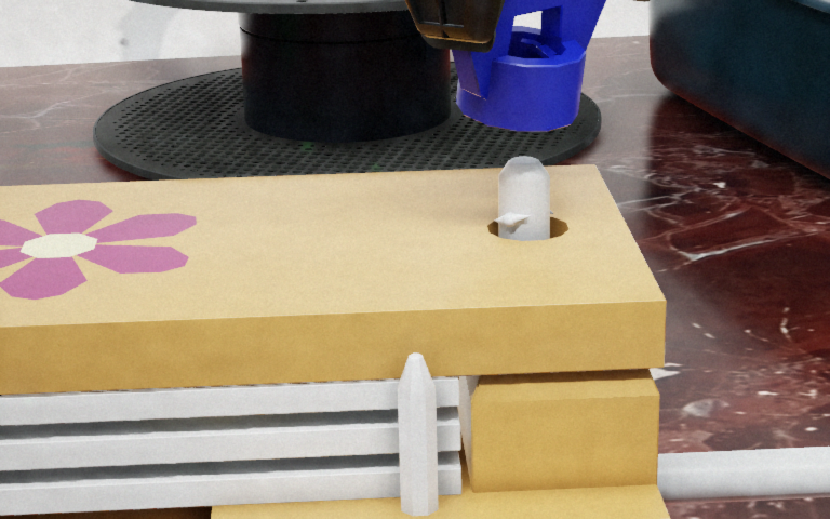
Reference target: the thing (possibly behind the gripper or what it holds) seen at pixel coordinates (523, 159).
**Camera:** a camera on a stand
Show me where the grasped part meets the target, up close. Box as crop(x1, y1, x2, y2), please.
crop(420, 0, 660, 240)
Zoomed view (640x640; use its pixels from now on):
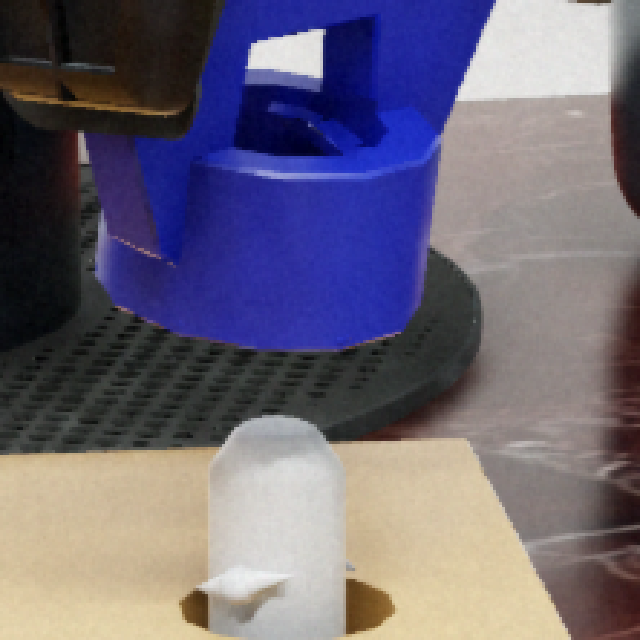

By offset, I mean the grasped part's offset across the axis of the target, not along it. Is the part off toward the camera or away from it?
away

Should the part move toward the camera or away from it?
toward

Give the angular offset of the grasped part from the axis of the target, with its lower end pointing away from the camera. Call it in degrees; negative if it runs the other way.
6

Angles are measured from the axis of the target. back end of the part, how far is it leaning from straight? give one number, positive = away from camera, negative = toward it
-6°

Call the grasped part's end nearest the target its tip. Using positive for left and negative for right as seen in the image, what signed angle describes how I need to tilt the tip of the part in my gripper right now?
-6°

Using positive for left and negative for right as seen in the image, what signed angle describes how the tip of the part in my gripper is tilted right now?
6°

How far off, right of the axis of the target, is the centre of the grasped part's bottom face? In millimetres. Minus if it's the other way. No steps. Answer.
-1.2

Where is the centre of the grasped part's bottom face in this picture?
[256, 295]

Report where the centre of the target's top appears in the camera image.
[275, 425]

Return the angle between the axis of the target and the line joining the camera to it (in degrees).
73 degrees

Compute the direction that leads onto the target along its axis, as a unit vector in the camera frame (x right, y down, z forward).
[0.02, 0.94, 0.34]

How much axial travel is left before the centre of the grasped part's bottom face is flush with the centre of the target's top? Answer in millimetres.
8.6 mm

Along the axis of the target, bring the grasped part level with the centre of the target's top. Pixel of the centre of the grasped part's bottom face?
[257, 420]

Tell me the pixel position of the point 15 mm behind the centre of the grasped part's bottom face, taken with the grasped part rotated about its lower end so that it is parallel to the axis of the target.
[256, 72]
